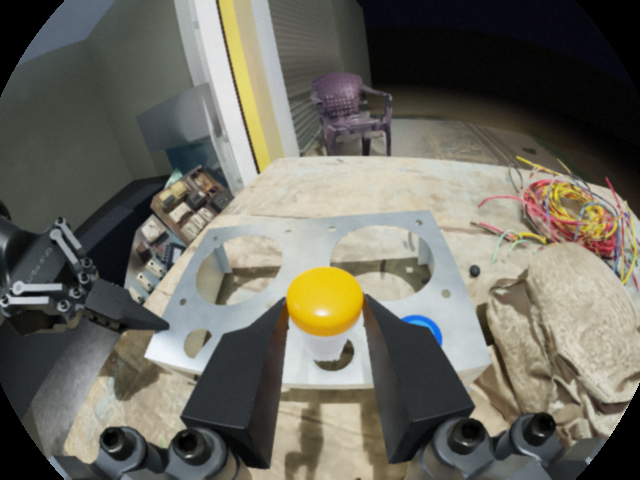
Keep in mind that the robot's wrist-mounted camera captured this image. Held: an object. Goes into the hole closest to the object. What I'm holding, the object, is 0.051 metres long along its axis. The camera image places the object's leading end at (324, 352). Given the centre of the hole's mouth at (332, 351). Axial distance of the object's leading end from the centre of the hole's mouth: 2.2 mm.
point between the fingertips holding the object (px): (324, 298)
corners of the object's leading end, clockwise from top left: (311, 342), (338, 342), (339, 362), (310, 362)
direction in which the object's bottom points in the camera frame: [0.02, 0.79, 0.61]
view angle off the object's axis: 25.6 degrees
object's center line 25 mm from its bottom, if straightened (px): (317, 329)
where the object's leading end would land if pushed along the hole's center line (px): (325, 353)
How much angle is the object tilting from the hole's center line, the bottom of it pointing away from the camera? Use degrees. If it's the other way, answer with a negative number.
-1.0
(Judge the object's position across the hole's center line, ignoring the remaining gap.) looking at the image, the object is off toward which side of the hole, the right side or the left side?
the left side
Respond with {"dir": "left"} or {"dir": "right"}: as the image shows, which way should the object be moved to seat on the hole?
{"dir": "right"}
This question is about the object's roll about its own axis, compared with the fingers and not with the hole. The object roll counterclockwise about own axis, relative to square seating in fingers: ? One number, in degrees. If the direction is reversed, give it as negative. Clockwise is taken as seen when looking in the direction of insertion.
-0.2
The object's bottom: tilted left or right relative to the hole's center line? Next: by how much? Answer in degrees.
7.7 degrees left
